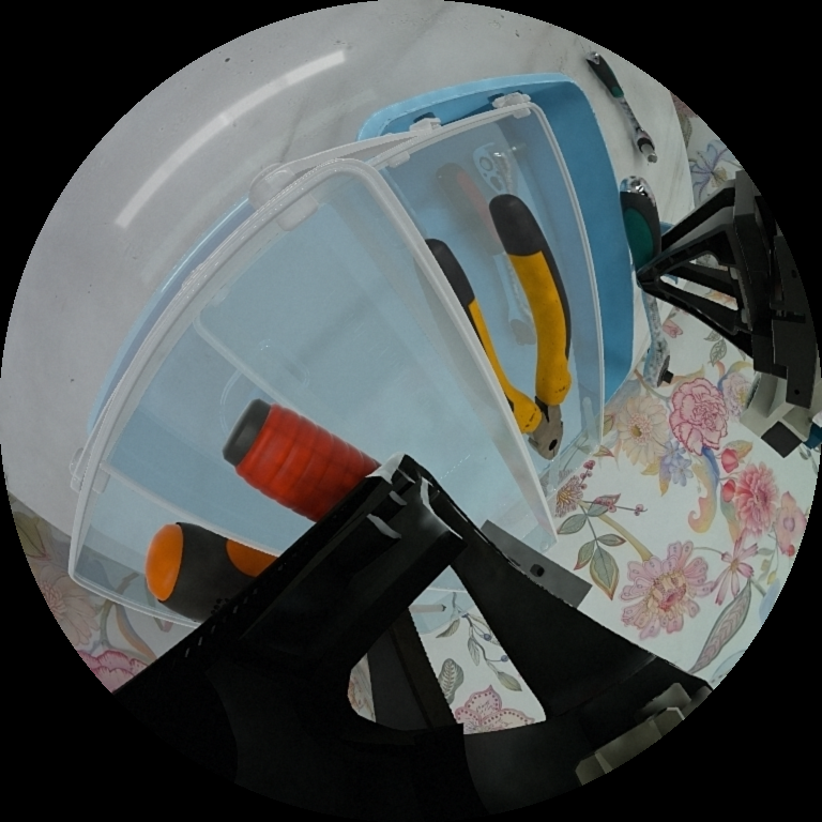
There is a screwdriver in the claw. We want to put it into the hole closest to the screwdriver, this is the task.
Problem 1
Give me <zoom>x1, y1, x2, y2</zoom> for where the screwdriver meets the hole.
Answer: <zoom>490, 510, 600, 620</zoom>
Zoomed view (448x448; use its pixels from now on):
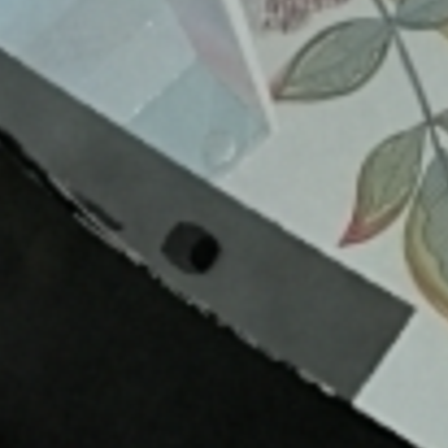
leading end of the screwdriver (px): (112, 219)
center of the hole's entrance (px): (190, 248)
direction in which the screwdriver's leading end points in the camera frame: [0.65, 0.54, 0.53]
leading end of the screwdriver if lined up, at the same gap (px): (184, 246)
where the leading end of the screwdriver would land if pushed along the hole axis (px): (120, 222)
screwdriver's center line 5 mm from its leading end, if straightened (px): (102, 216)
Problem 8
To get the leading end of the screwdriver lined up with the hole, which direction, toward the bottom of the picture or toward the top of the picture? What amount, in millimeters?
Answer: 5 mm down
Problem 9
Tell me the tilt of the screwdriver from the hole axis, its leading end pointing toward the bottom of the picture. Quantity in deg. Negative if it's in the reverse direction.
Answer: 5
